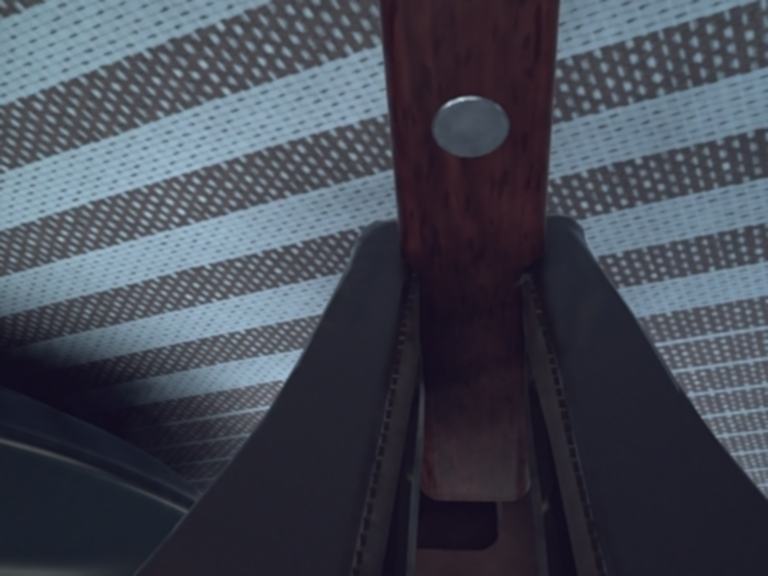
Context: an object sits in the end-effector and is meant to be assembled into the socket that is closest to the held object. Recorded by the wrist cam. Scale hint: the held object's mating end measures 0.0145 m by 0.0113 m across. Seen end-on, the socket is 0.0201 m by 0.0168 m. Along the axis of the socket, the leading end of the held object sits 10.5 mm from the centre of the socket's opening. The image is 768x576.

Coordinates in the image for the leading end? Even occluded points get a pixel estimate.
(474, 470)

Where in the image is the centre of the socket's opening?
(432, 491)

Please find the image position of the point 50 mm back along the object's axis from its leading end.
(471, 201)

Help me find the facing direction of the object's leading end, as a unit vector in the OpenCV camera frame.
[0.09, 0.65, 0.76]

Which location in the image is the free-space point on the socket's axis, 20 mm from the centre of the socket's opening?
(425, 438)

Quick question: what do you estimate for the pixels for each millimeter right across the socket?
6.8

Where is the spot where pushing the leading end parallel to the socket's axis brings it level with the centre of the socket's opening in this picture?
(474, 495)

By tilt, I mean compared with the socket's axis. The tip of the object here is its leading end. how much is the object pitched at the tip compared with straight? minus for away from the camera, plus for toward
+8°

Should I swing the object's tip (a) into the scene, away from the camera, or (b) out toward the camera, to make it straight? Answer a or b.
a

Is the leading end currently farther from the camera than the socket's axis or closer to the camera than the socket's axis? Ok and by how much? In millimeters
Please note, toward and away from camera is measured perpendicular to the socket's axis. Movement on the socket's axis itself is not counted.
Closer, 1 mm

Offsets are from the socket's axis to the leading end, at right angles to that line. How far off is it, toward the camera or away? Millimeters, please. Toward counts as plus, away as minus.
+1 mm

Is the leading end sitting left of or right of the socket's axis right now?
Right

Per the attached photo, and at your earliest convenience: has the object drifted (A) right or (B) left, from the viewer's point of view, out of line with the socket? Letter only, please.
A

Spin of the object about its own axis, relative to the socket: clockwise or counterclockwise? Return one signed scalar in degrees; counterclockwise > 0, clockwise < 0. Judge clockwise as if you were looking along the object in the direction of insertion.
1
